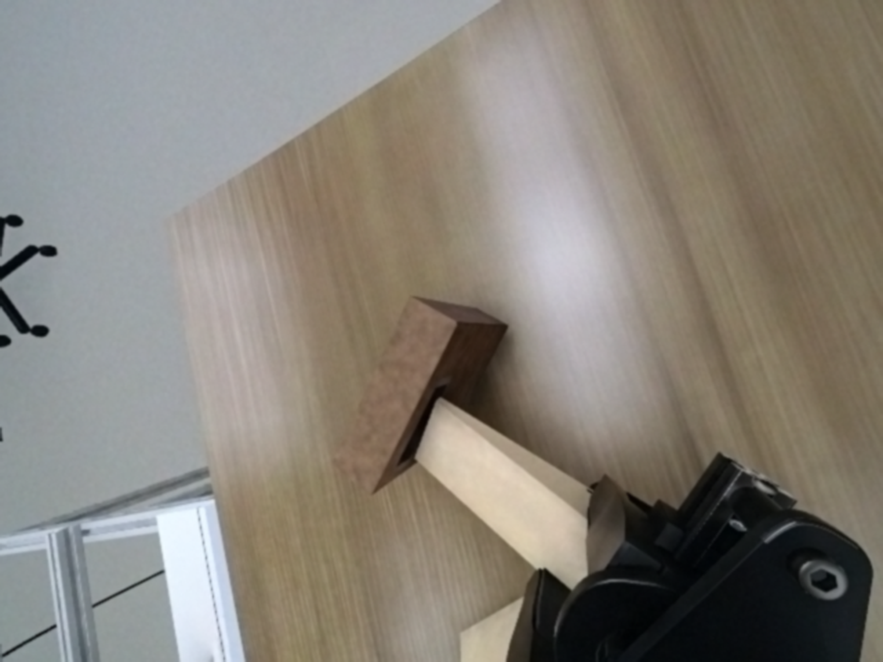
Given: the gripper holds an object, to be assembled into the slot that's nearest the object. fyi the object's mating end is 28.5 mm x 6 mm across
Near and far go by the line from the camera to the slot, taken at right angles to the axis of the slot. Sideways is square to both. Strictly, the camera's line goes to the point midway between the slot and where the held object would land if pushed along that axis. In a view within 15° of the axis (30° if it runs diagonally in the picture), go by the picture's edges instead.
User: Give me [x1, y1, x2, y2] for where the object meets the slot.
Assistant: [340, 330, 620, 610]
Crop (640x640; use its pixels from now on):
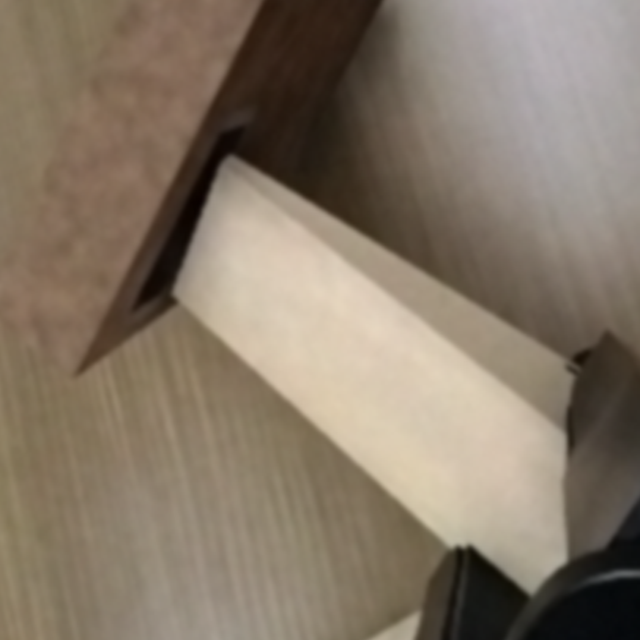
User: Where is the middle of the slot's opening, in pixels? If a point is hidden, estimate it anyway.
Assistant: (189, 218)
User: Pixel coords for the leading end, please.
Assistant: (198, 224)
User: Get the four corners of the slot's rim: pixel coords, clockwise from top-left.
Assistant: (220, 132), (248, 123), (161, 293), (128, 315)
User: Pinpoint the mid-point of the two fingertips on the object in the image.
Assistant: (598, 495)
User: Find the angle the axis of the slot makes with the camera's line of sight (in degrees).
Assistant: 75 degrees
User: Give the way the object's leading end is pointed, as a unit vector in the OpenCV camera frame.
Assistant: [-0.79, -0.48, 0.39]
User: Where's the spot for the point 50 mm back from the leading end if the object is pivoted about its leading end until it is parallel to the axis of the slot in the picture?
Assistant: (473, 416)
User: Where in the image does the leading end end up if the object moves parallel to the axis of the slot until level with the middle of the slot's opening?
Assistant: (195, 222)
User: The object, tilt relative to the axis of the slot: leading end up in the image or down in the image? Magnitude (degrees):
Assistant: up, 2 degrees
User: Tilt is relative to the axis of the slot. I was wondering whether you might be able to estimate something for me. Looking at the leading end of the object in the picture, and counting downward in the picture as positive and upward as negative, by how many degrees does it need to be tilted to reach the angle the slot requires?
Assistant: +2°
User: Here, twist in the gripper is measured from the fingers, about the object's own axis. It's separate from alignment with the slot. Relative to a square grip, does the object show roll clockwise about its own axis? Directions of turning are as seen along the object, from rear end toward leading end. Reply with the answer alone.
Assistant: no
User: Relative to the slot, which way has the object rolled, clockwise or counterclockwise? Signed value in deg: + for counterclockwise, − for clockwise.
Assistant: +15
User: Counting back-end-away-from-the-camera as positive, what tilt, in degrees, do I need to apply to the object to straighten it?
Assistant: 3 degrees
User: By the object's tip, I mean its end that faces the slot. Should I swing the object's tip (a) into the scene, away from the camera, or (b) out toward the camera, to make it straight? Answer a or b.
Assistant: b
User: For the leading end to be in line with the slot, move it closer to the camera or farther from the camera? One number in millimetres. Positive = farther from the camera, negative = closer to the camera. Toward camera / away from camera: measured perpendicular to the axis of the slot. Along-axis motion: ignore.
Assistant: -4.8
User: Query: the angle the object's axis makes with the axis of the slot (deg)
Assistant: 3 degrees
